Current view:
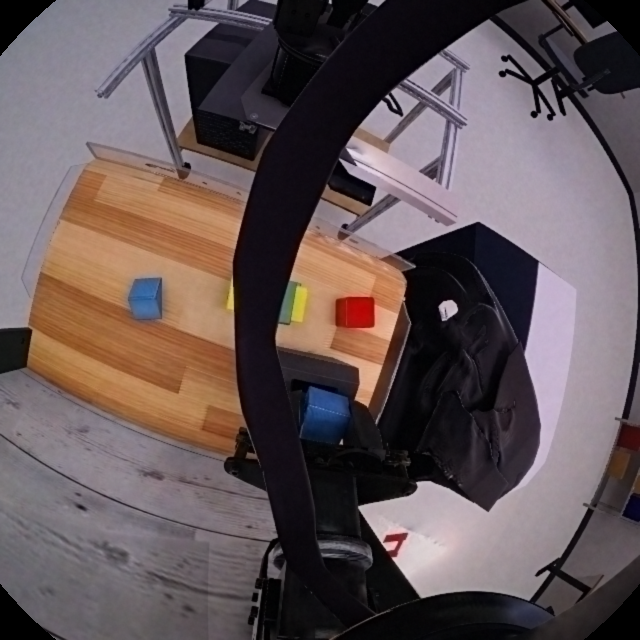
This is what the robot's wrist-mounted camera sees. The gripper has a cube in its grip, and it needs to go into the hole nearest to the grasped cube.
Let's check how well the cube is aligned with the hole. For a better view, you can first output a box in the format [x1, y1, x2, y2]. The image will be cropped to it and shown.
[270, 320, 420, 470]
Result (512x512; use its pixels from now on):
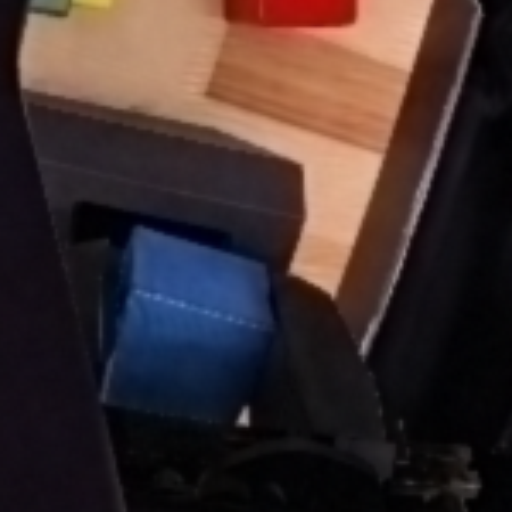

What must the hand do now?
Swing the cube's tail end 4 degrees left and 9 degrees to the far side, pivoting on its leading end. Roll it 8 degrees counterclockwise, as seen from its tail end. Move the cube 9.1 mm left and 2.1 mm to the far side. Then push it straight in.

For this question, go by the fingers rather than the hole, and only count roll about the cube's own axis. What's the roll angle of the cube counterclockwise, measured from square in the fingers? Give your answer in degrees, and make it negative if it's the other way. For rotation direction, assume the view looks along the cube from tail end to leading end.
-9

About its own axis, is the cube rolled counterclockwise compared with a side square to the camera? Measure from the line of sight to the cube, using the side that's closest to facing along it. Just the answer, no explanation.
No

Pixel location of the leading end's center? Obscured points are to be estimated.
(178, 300)

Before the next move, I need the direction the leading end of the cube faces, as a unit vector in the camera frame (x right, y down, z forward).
[-0.01, -0.16, 0.99]

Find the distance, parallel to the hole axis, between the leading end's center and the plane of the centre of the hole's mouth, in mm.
8.0 mm

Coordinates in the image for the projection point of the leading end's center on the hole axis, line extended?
(134, 300)

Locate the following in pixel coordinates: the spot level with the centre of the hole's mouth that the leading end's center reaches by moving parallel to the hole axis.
(181, 279)
